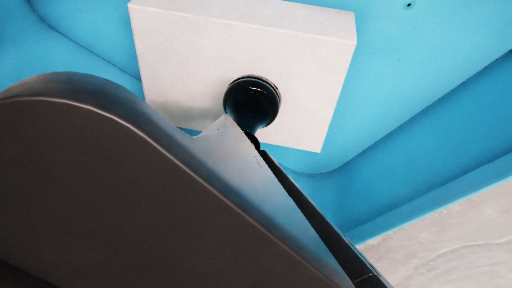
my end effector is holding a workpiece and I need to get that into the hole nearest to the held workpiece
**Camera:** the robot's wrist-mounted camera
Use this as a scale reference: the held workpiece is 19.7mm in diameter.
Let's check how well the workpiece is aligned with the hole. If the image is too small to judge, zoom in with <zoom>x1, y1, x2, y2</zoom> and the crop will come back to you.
<zoom>190, 0, 380, 190</zoom>
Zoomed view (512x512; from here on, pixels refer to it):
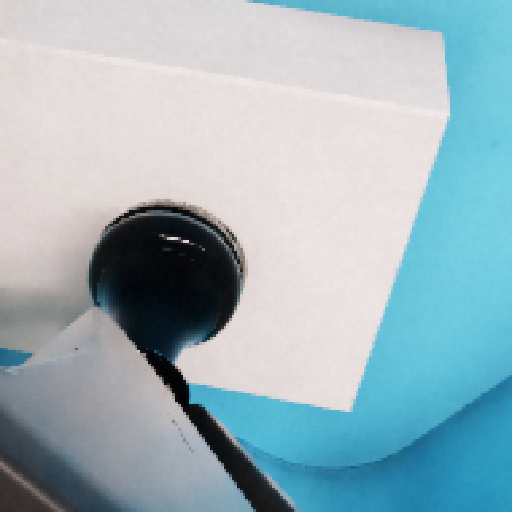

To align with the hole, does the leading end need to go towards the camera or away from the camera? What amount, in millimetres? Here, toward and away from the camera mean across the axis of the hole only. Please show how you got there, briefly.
Leading end at [170, 262], hole at [171, 265]
Gap along the axis ≈ 17.2 mm
Pushed straight in, it lands at [190, 191]
Its miss has a component of 76.1 px towards the camera
Scale that way ≈ 5.5 px/mm
Offset = 76.1 / 5.5 = 13.8 mm
Answer: 13.8 mm away
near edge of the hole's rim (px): [189, 203]
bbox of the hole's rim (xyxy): [97, 200, 246, 324]
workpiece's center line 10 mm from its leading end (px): [156, 308]
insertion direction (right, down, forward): [0.17, -0.69, 0.70]
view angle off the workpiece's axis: 36°
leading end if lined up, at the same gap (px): [150, 337]
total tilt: 2°
